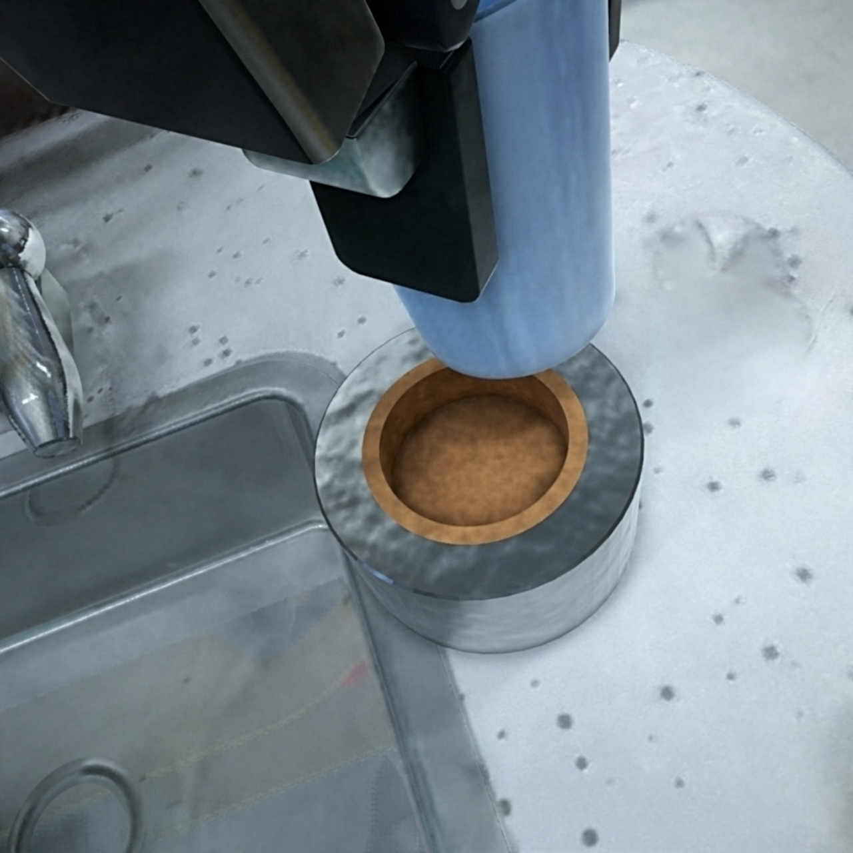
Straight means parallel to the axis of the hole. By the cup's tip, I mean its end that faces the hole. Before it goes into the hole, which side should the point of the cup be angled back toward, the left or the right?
It should be angled back toward the left.
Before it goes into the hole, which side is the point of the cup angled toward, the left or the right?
It's angled toward the right.
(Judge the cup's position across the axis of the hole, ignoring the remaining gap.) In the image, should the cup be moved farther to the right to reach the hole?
No
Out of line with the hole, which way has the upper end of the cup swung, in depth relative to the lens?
Away from the lens
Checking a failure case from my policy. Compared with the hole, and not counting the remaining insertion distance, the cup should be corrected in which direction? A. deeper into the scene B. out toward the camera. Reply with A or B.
B
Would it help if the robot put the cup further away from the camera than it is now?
No
